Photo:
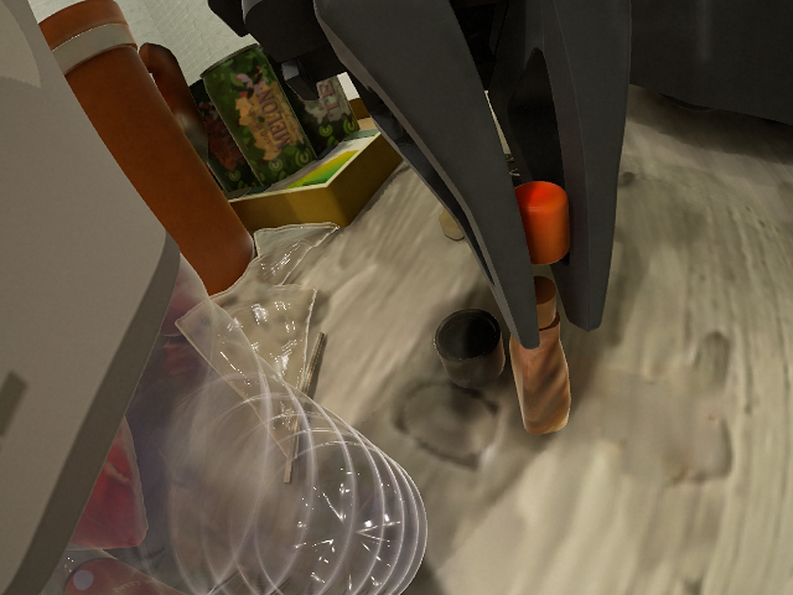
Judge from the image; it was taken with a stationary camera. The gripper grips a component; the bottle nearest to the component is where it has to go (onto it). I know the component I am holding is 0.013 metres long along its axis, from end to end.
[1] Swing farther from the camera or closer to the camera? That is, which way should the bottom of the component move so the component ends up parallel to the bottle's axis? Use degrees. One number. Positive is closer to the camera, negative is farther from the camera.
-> -2

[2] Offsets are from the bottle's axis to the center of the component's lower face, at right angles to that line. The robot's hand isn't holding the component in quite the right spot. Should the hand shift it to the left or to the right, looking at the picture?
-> It should shift it to the left.

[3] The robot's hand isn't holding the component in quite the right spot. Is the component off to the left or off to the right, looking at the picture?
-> It's off to the right.

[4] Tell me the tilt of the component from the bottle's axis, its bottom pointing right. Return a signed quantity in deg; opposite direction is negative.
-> 0

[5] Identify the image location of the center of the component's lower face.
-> x=541, y=248

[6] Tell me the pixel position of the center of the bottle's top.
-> x=536, y=289

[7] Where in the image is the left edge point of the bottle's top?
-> x=517, y=290

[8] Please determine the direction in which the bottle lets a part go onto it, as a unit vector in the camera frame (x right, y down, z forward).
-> [0.33, 0.66, 0.68]

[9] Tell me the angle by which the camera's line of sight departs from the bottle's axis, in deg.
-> 42 degrees

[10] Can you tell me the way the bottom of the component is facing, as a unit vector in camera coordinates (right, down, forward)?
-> [0.31, 0.69, 0.65]

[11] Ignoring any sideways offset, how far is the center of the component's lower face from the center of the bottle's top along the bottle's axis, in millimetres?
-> 12 mm

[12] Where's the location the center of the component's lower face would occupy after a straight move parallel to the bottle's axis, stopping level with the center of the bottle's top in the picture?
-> x=543, y=287

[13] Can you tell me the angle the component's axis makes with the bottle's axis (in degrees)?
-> 3 degrees
